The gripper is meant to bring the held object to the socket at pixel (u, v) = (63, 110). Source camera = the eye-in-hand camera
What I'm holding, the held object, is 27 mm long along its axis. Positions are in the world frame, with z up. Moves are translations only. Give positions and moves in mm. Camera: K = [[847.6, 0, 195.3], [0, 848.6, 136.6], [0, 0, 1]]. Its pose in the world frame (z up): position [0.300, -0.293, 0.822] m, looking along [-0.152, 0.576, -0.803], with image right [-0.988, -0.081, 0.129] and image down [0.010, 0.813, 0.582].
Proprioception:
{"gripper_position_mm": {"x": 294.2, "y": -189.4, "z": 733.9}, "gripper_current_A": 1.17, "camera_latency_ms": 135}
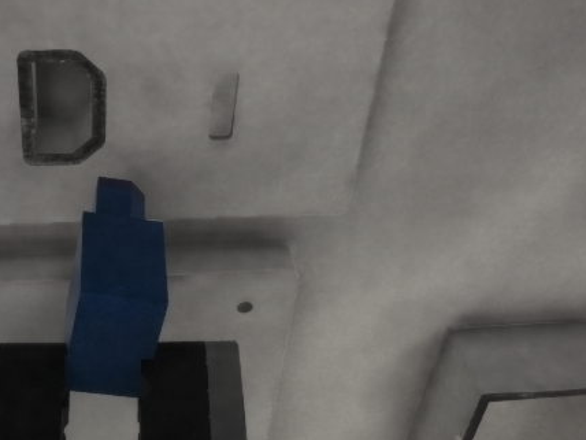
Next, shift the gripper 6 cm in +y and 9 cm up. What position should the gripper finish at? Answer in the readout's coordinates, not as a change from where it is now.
{"x": 294.2, "y": -129.4, "z": 823.9}

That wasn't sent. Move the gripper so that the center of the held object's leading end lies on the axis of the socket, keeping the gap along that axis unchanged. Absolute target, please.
{"x": 302.5, "y": -202.6, "z": 733.9}

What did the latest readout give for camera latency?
135 ms
